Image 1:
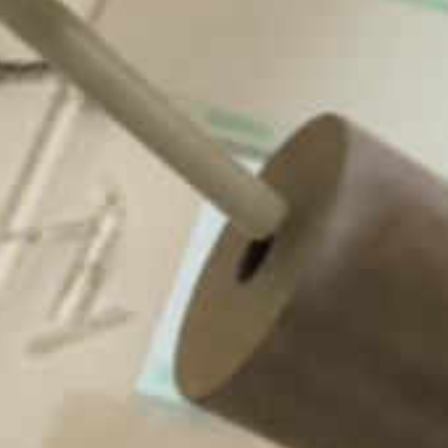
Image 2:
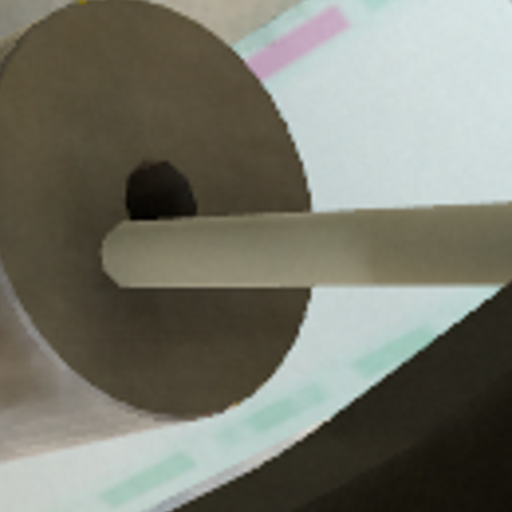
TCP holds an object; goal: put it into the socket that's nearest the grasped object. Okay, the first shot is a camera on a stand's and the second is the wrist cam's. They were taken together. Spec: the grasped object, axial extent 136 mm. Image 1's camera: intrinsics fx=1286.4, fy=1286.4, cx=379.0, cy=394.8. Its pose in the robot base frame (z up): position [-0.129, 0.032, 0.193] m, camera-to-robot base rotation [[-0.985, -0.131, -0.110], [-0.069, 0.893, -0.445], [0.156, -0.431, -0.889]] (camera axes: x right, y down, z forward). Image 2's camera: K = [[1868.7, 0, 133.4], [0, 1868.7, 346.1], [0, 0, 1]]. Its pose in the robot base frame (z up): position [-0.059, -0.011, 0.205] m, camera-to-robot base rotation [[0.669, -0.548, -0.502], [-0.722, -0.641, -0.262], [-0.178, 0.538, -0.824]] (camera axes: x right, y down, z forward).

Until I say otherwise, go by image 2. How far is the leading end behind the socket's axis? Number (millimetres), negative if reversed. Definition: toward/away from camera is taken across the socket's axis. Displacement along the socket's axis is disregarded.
-8
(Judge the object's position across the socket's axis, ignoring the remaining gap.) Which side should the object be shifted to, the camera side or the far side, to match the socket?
The far side, 8 mm.
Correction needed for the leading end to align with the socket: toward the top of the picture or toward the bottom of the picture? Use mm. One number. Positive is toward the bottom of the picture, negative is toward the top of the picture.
-3
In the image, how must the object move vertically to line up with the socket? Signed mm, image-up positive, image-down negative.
+3 mm
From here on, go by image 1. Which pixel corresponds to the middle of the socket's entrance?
(255, 254)
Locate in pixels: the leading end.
(272, 223)
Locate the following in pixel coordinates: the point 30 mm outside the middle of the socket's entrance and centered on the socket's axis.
(6, 116)
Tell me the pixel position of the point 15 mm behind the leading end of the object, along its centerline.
(164, 128)
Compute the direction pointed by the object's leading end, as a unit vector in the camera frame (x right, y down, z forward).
[0.69, 0.58, 0.44]
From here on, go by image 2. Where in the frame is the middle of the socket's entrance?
(161, 204)
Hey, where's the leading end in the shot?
(123, 254)
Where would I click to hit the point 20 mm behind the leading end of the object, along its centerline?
(300, 250)
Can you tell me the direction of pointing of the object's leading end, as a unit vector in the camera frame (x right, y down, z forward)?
[-0.64, -0.02, 0.77]
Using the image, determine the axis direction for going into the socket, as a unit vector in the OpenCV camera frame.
[-0.62, 0.17, 0.76]
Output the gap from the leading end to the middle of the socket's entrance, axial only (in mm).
2 mm
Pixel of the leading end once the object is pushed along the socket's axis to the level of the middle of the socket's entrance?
(107, 260)
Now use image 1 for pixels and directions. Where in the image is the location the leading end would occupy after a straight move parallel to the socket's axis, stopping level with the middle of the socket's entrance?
(289, 232)
